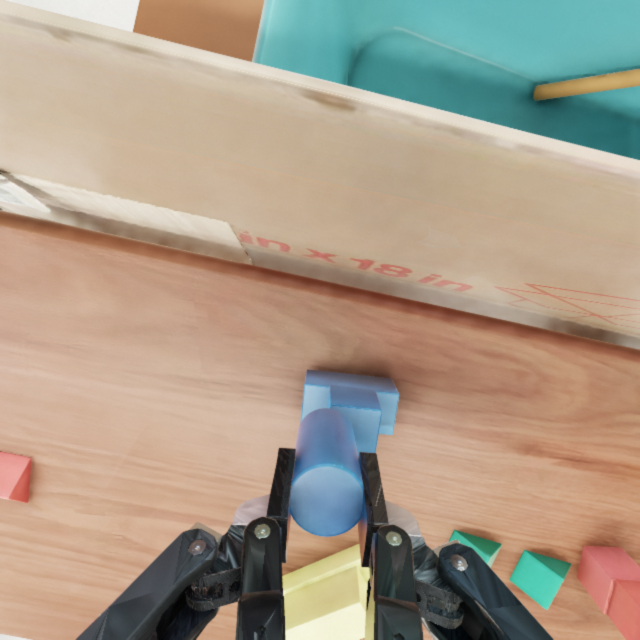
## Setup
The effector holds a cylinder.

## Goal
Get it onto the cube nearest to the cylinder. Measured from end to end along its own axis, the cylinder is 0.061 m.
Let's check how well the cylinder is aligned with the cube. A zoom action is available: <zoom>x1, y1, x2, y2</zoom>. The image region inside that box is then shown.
<zoom>240, 320, 460, 540</zoom>
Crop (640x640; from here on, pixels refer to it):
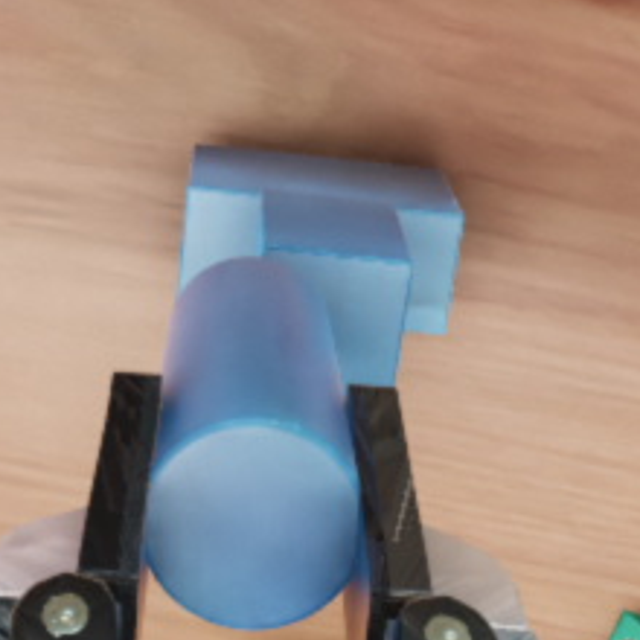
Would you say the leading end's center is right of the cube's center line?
No
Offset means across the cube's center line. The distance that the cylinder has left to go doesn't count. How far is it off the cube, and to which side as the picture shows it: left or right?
15 mm to the left
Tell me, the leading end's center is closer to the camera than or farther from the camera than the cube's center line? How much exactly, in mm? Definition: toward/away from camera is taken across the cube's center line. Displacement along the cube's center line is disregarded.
Closer, 3 mm
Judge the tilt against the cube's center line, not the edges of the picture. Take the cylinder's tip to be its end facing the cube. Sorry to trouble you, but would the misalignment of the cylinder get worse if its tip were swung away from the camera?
Yes
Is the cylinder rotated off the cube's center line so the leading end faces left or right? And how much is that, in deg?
Left, 0.9 degrees
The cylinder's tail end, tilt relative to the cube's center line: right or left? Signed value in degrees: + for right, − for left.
0.9
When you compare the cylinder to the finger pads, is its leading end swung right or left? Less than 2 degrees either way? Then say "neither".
neither
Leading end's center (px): (248, 332)
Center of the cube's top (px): (328, 326)
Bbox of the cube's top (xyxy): [242, 243, 417, 407]
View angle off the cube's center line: 28.6 degrees
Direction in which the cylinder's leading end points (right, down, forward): [0.01, -0.11, 0.99]
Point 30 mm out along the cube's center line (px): (341, 417)
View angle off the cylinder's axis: 23.5 degrees
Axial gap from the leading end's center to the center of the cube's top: 5 mm
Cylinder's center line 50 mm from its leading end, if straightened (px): (249, 511)
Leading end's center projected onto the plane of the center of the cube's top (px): (248, 318)
